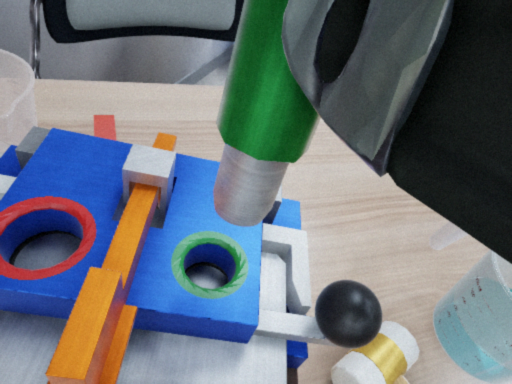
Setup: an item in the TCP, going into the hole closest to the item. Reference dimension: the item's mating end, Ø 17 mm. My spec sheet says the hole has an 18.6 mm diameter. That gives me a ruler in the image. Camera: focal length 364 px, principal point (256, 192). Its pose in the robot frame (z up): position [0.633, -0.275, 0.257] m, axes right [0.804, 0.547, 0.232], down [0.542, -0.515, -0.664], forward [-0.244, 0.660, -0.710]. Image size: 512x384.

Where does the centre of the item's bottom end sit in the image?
(239, 210)

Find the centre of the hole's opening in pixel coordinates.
(210, 262)

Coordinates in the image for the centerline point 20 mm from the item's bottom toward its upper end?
(258, 150)

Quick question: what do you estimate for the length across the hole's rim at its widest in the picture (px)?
57

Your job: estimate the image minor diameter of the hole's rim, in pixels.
49

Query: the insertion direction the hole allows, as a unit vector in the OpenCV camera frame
[-0.23, 0.66, 0.71]

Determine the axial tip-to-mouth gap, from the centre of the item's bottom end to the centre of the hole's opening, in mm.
32

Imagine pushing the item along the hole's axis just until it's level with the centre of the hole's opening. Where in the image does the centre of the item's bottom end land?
(220, 268)

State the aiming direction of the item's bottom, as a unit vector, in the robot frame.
[0.08, -0.19, -0.98]

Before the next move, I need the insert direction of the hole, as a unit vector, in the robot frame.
[0.00, 0.00, -1.00]

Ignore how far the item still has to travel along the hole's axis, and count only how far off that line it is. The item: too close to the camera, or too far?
Too close

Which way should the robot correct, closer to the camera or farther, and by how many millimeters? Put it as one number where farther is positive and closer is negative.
+1 mm

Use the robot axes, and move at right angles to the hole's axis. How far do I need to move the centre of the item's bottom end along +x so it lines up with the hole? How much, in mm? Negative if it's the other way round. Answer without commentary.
-4

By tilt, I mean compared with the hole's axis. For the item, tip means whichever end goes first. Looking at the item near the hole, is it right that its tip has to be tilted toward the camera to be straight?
No

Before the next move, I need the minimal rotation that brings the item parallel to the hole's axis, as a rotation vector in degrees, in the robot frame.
[11, 5, 0]
